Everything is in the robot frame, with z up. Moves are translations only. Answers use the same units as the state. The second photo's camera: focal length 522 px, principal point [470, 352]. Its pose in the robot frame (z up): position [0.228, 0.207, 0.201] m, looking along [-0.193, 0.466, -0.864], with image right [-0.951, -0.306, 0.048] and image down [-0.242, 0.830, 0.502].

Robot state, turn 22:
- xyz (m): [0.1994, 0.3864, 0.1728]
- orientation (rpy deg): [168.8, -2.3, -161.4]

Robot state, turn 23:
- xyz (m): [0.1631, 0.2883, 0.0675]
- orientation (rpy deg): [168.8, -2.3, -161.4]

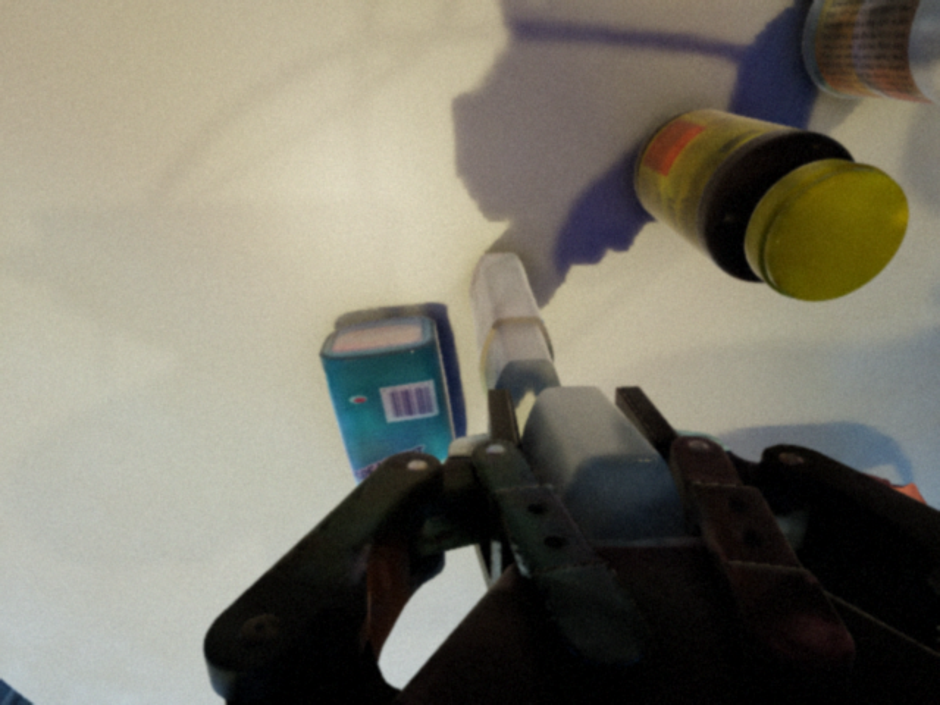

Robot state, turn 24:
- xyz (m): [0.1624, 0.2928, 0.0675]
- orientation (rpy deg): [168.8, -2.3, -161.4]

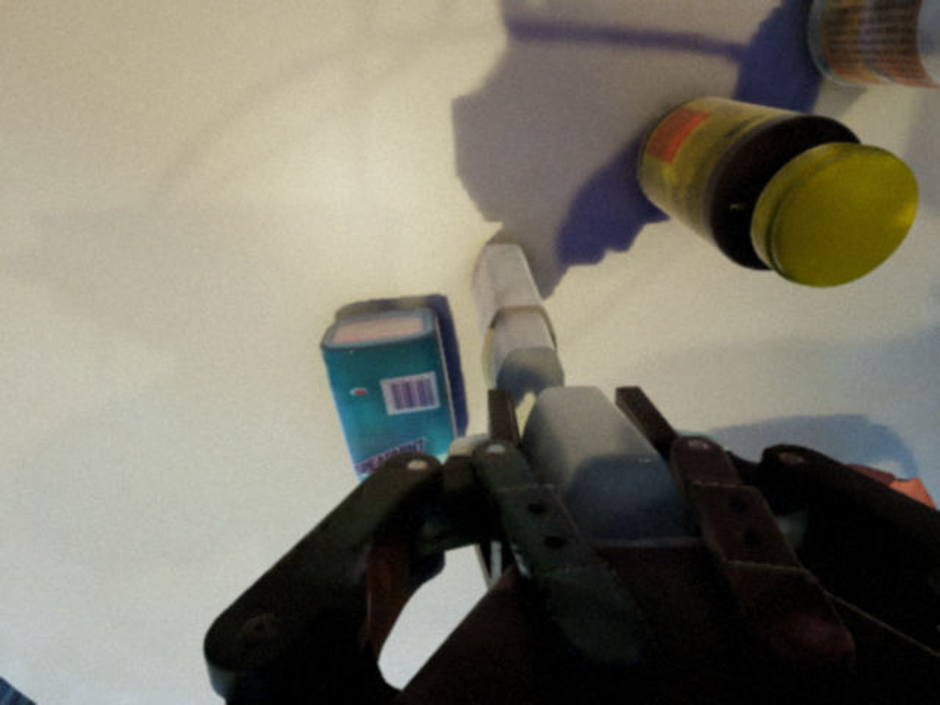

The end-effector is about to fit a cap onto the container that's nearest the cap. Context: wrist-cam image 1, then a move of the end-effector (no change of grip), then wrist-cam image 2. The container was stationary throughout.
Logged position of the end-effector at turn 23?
[0.1631, 0.2883, 0.0675]
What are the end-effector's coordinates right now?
[0.1624, 0.2928, 0.0675]
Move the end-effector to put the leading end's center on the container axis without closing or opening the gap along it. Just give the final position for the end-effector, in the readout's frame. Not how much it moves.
[0.1678, 0.2960, 0.0675]
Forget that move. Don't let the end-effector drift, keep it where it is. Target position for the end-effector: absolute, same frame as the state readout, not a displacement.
[0.1624, 0.2928, 0.0675]
